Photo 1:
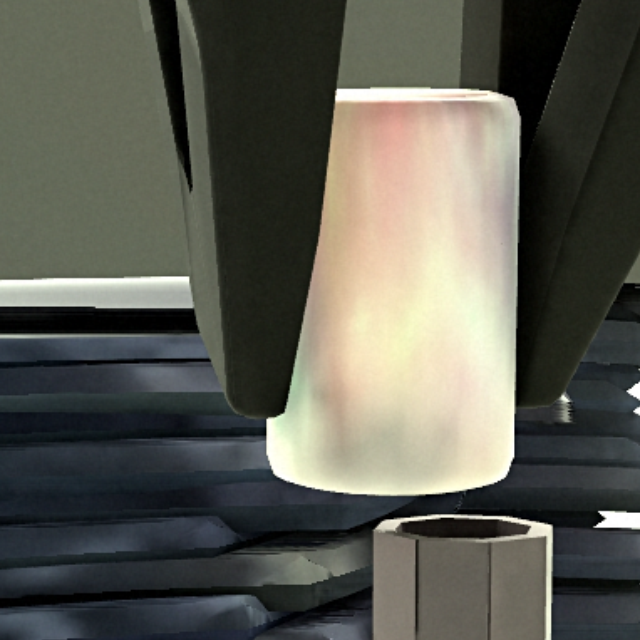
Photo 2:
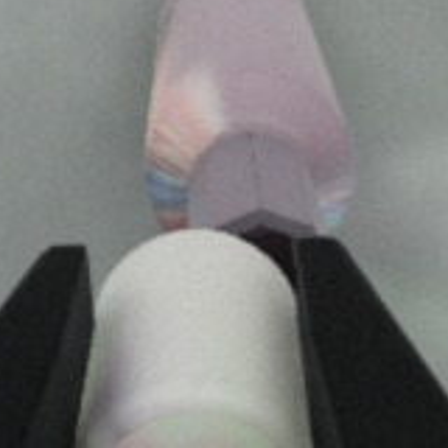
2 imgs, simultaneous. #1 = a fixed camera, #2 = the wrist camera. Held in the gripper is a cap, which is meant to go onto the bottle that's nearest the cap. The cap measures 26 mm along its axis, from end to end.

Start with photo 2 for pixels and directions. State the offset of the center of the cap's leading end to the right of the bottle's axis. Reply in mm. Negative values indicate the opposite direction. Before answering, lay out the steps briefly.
Leading end at (197, 317), bottle at (262, 280)
Gap along the axis ≈ 4.1 mm
Pushed straight on, it lands at (197, 297)
Its miss has a component of 66.6 px to the left
Scale that way ≈ 11.69 px/mm
Offset = 66.6 / 11.69 = 5.7 mm
Answer: -5.7
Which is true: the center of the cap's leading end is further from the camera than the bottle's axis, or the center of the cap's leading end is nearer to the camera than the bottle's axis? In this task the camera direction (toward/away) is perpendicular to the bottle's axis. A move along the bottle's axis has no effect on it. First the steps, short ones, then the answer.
Photo 2: leading end at (197, 317), bottle at (262, 280)
Photo 1: leading end at (389, 474), bottle at (463, 527)
Let g be the gap along the axis, d the offset away from photo 2's camera, and s the offset to the right in photo 2
s ≈ -5.7 mm
In photo 2 it looks 2.4 mm out along the axis: 0.39 g + 0.92 d + 0.05 s = 2.4
In photo 1 it looks 3.6 mm out along the axis: 0.99 g - 0.15 d + 0.05 s = 3.6
Solving: g = 4.1 mm, d = 1.2 mm
Answer: further
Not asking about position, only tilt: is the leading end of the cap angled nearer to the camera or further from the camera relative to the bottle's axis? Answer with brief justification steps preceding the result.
If it were straight, the cap would be seen about 24° from end-on
It's seen about 27° from end-on
Its back end leans 27 - 24 = 3° further from the camera, so its leading end points nearer to the camera
Answer: nearer
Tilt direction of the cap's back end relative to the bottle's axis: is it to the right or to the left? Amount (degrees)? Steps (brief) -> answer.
Leading end at (197, 317)
10 mm back along its center line: (196, 379)
If it were straight, that would be at (197, 372)
The difference has a component of 1.5 px to the left
At about 13.16 px/mm, that's 1.5 / 13.16 = 0.1 mm
Its back end leans asin(0.1 / 10) = 1° that way, so its leading end points to the right
Answer: 1° left
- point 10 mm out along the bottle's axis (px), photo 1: (465, 385)
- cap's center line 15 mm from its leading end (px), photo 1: (391, 256)
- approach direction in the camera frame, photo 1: [0.01, 0.99, 0.13]
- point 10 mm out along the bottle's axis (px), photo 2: (268, 330)
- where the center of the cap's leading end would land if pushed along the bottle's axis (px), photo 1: (389, 533)
